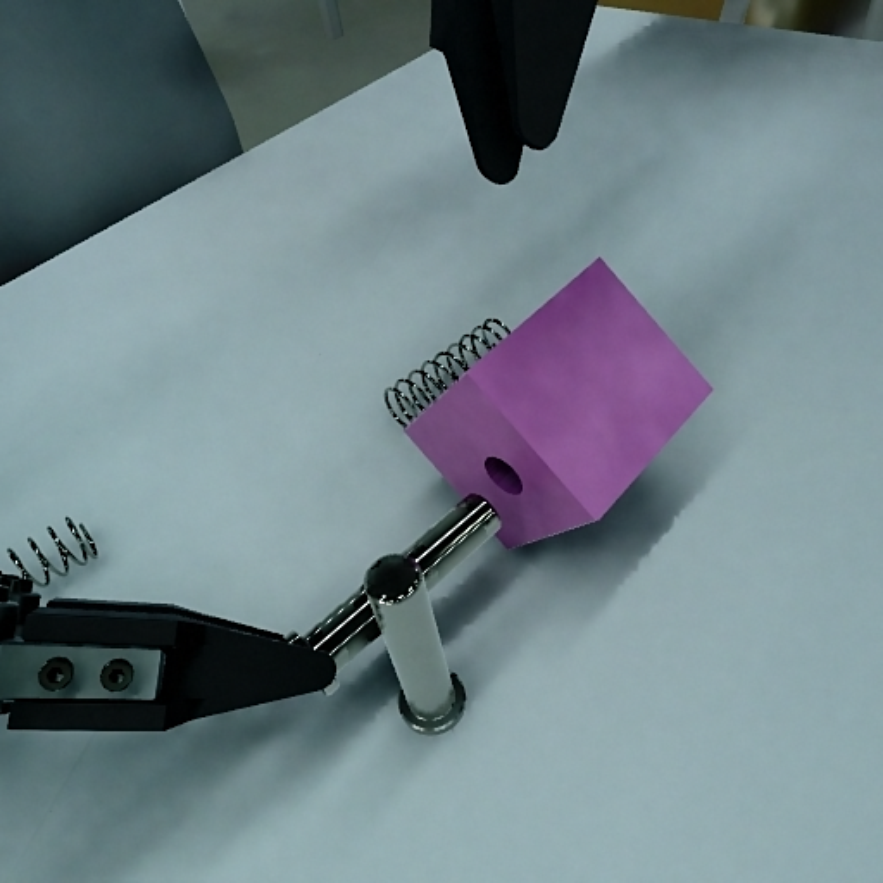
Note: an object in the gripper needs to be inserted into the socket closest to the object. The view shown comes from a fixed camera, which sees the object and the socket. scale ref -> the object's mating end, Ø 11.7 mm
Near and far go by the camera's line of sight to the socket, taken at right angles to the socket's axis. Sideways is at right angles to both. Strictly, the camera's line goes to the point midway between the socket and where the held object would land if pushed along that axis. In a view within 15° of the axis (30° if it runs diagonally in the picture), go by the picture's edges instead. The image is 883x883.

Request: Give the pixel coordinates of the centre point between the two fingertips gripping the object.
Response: (328, 664)

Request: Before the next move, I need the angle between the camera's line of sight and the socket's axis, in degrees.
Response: 61.9°

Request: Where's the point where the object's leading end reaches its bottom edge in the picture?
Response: (502, 526)

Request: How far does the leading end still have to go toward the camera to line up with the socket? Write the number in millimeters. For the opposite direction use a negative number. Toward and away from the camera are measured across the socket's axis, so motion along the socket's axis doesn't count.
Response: 4.0

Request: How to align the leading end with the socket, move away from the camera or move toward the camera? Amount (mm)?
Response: Toward, 4.0 mm

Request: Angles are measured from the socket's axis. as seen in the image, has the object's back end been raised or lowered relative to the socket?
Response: it's been raised.

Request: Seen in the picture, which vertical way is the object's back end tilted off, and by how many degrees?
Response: Up, 3.9°

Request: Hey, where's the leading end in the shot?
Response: (487, 509)

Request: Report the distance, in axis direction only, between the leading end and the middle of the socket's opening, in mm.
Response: 8.1 mm

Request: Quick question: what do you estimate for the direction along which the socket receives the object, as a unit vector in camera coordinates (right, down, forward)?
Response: [0.66, -0.60, 0.45]

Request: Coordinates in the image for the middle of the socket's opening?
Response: (503, 475)

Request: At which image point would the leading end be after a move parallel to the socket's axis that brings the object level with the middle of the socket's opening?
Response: (506, 489)

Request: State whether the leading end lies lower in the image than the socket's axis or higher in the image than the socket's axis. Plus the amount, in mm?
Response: Lower, 3.1 mm

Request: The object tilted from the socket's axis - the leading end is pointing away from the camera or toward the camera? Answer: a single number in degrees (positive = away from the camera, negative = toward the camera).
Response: -5.2

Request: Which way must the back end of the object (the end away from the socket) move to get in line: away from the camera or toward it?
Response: Toward it

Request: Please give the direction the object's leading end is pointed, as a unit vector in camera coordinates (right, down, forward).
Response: [0.73, -0.58, 0.36]

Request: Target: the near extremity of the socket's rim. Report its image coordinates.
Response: (511, 467)
